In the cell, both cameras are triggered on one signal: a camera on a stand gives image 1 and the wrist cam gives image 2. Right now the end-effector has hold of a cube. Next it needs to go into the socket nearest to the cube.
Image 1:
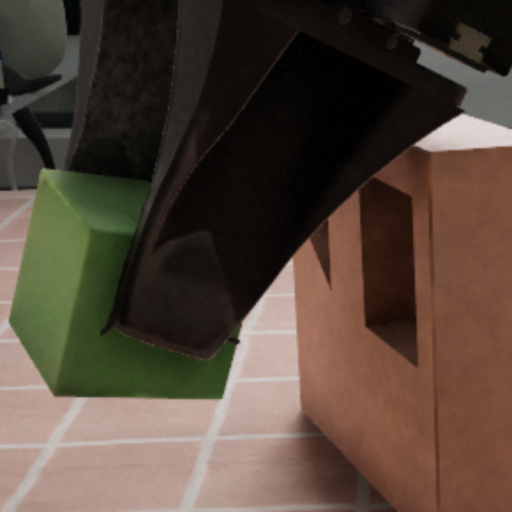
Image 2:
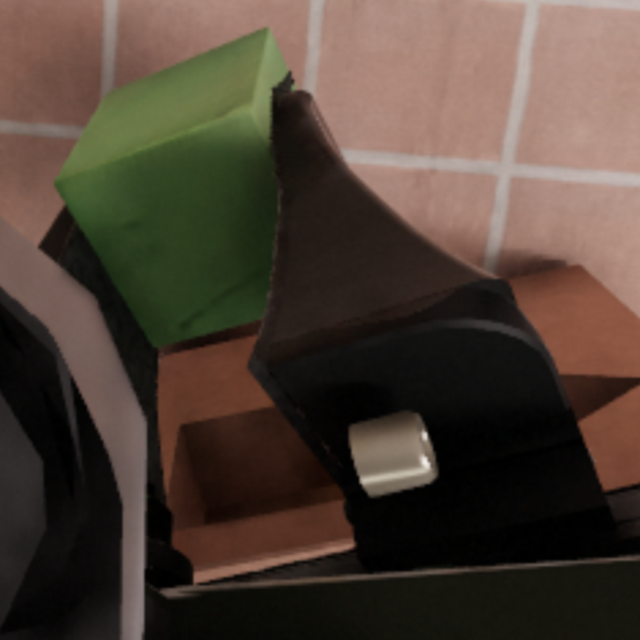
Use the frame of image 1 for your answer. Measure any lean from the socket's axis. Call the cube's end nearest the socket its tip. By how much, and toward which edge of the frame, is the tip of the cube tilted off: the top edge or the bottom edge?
11° toward the bottom edge
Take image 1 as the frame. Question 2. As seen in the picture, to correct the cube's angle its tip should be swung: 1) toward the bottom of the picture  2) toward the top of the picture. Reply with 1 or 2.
2
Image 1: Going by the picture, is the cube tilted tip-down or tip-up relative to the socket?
tip-down
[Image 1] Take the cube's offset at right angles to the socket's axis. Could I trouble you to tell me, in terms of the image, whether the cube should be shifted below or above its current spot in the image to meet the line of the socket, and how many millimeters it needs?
Above, 1.3 mm
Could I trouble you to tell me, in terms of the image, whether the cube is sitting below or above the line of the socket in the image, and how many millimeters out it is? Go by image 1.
Below, 1.3 mm
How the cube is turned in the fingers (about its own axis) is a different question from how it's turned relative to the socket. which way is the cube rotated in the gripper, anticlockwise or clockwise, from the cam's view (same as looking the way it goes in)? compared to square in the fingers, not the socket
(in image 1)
clockwise
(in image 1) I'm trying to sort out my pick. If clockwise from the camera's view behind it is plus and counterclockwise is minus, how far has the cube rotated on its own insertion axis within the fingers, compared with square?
4°
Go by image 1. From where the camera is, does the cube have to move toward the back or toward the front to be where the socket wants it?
front
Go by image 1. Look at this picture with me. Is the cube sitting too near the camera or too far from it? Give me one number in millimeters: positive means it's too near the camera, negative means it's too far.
-8.0 mm
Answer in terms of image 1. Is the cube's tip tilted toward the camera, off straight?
No.
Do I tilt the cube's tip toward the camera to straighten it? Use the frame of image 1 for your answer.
Yes.
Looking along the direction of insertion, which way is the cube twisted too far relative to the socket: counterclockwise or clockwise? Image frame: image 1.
clockwise
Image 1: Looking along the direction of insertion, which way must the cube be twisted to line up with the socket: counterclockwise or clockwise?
counterclockwise
